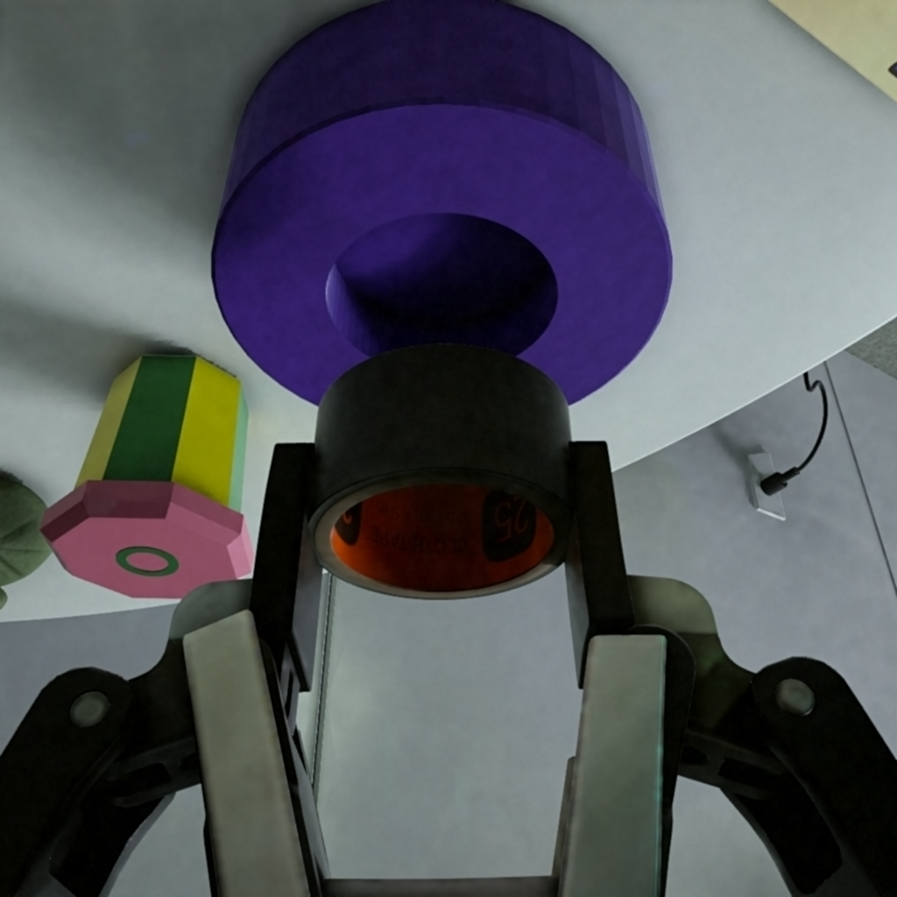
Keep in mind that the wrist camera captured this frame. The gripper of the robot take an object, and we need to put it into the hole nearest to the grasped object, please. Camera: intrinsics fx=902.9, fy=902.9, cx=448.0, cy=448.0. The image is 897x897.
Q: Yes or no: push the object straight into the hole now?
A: Yes. It's lined up and straight, so push it straight in.
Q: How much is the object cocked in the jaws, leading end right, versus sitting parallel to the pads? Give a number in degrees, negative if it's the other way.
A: 0
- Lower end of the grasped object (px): (443, 423)
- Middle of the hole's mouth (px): (442, 302)
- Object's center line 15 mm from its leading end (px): (443, 491)
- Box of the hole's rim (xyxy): [325, 213, 557, 374]
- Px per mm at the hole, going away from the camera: 3.4
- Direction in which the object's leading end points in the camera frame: [-0.01, -0.82, 0.57]
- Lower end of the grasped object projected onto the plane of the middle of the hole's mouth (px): (443, 301)
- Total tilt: 1°
